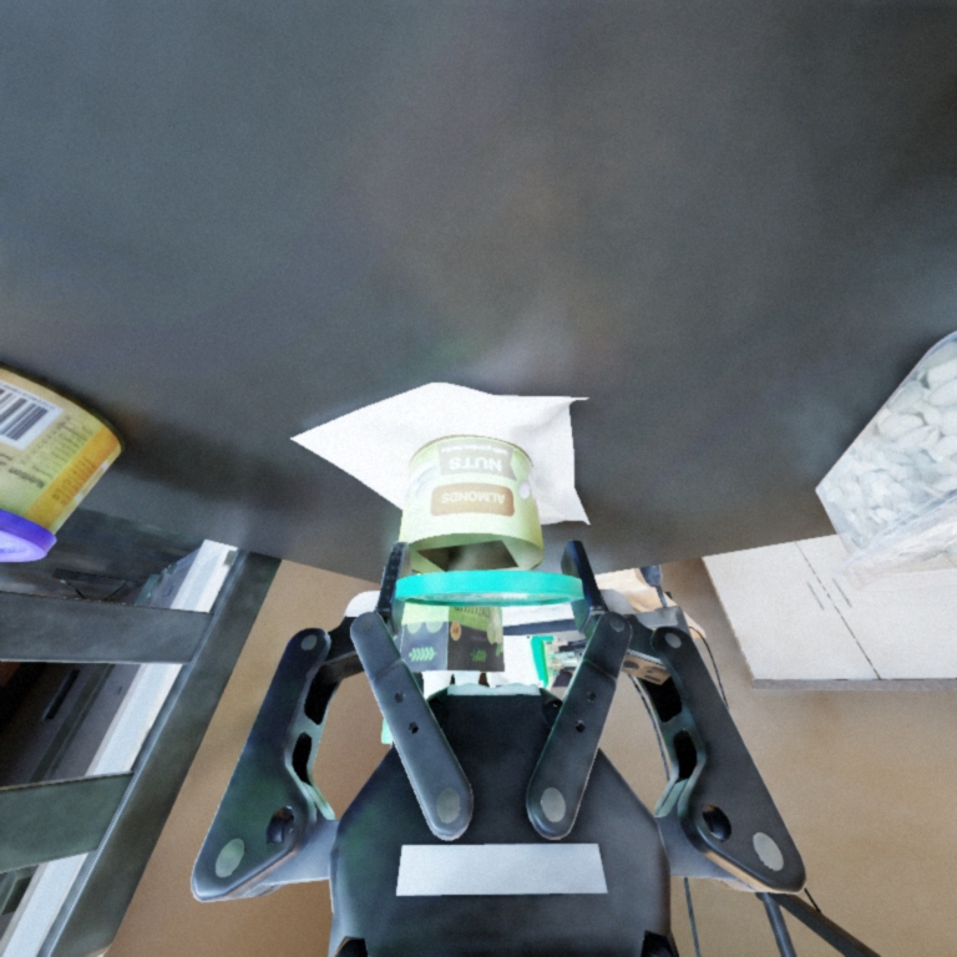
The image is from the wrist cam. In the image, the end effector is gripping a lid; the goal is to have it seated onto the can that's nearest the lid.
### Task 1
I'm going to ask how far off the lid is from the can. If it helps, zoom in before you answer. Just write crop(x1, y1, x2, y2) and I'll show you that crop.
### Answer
crop(340, 340, 720, 720)
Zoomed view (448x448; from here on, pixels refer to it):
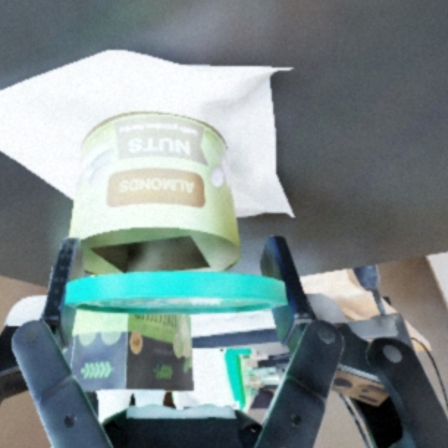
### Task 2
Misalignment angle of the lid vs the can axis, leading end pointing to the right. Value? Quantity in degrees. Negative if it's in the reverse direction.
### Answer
0.6
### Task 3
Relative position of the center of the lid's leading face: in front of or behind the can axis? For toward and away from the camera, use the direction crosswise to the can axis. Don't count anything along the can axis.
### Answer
In front
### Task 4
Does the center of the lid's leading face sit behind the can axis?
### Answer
No
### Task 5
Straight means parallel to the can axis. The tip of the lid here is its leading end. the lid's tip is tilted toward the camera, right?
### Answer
yes
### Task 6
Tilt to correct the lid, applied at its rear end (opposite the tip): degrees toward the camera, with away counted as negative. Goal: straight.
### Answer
7.2°
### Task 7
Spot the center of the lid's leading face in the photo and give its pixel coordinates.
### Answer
(174, 288)
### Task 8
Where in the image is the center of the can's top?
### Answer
(154, 258)
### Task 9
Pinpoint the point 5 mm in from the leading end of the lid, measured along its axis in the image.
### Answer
(174, 301)
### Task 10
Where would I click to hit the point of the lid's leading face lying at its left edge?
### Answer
(67, 289)
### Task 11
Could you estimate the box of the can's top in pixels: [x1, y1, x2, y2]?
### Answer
[67, 224, 240, 281]
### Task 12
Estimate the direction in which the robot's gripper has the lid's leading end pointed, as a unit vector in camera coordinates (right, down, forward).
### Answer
[0.00, -0.90, 0.44]
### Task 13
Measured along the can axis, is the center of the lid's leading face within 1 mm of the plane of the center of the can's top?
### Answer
No
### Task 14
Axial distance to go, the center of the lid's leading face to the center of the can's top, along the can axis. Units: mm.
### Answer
19 mm
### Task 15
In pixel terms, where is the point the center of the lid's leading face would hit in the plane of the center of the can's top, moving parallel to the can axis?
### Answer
(172, 243)
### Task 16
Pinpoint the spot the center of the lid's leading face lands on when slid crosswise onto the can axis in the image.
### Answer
(154, 300)
